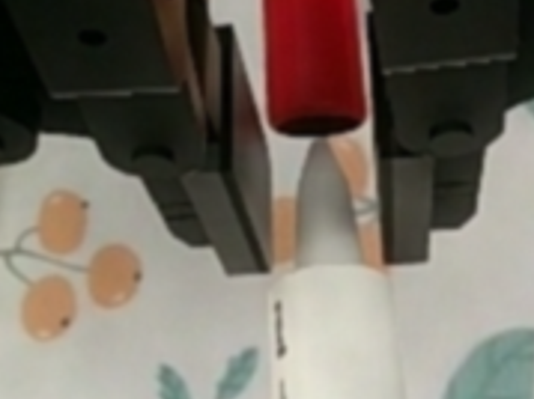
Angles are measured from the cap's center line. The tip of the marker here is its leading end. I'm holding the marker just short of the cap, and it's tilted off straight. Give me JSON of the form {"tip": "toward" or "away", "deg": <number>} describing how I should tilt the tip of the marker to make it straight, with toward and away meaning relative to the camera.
{"tip": "toward", "deg": 21}
